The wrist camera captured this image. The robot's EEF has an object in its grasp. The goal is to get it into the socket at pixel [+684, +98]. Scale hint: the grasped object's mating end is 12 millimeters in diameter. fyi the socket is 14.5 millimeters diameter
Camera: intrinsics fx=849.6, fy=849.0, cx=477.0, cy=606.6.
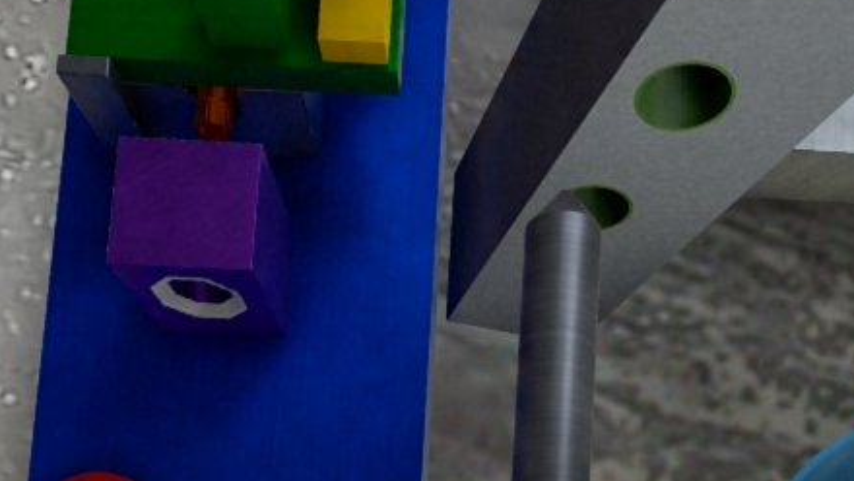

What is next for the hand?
Shift the object 18.2 mm right and 2.8 mm to the far side. Then guide it straight in.
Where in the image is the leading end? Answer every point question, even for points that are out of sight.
(565, 193)
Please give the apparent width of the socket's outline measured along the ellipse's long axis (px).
95
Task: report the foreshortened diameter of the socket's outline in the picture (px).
62
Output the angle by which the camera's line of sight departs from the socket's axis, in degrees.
53.2
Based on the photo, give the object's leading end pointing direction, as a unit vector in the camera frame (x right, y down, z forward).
[0.06, -0.99, 0.09]
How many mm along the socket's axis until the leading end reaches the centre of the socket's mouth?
17.1 mm
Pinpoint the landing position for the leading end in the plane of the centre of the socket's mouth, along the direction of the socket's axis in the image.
(569, 92)
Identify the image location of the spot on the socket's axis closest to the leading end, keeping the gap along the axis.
(681, 198)
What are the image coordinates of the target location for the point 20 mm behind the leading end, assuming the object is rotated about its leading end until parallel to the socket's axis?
(559, 314)
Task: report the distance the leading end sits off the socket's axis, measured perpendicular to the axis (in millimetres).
18.4
